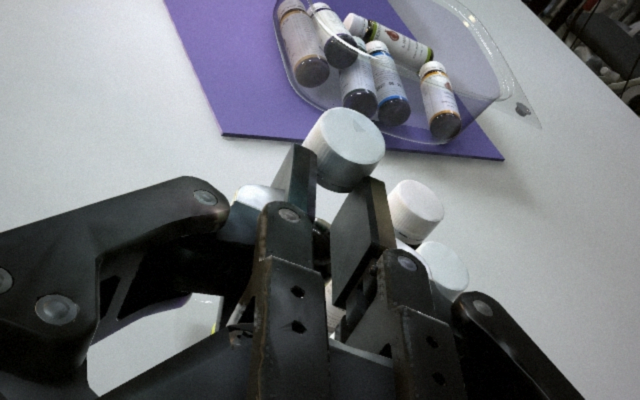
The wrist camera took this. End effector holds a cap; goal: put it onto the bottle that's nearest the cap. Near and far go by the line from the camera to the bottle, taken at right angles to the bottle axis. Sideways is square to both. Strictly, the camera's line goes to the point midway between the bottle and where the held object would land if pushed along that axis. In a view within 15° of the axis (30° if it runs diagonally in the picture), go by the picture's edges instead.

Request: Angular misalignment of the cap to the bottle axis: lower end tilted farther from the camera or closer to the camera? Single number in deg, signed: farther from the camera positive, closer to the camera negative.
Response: 9

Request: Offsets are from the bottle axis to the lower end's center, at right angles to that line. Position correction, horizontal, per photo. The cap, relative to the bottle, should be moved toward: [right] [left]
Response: Right

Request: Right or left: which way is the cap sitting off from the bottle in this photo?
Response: left
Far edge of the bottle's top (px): (329,223)
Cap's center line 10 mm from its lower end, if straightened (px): (349,140)
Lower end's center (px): (332,163)
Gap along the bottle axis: 27.1 mm
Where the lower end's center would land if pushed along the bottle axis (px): (291,221)
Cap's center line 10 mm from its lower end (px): (347,142)
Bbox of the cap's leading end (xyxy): [299, 135, 364, 193]
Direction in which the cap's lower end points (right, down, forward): [-0.42, 0.56, 0.72]
